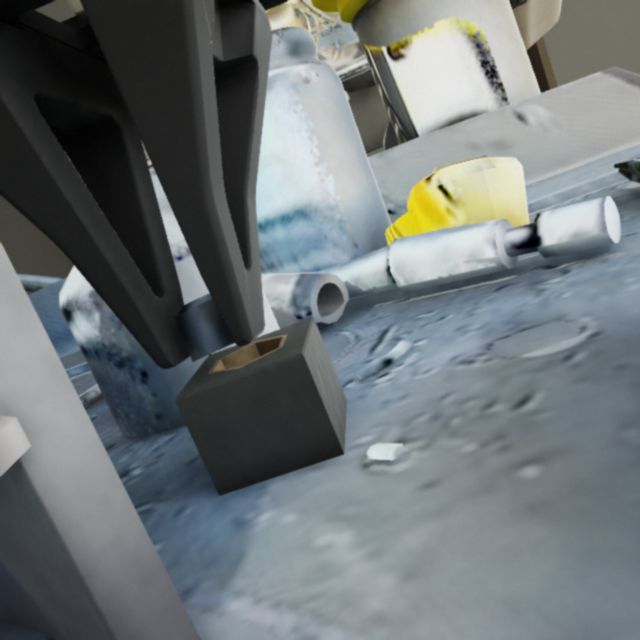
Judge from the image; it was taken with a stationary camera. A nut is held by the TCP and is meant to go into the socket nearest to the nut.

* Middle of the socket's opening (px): (248, 353)
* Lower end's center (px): (226, 346)
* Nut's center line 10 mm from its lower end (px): (208, 307)
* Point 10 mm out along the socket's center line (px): (231, 314)
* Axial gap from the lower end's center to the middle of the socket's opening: 3.1 mm
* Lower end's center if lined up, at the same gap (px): (243, 341)
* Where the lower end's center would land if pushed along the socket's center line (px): (231, 358)

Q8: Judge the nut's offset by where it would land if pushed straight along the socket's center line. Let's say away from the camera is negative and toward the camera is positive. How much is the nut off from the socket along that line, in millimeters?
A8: -2.4 mm

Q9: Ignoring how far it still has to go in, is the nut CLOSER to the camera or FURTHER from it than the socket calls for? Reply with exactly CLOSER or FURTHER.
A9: FURTHER

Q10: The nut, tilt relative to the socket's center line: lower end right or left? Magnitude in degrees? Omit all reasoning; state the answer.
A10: Right, 1°

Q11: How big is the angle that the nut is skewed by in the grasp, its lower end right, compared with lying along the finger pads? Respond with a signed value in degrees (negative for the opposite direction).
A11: 7

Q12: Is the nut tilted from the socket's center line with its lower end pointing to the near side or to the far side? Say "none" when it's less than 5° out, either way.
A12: Near side

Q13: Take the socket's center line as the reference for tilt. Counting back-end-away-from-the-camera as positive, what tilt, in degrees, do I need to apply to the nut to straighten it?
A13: -11 degrees
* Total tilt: 11°
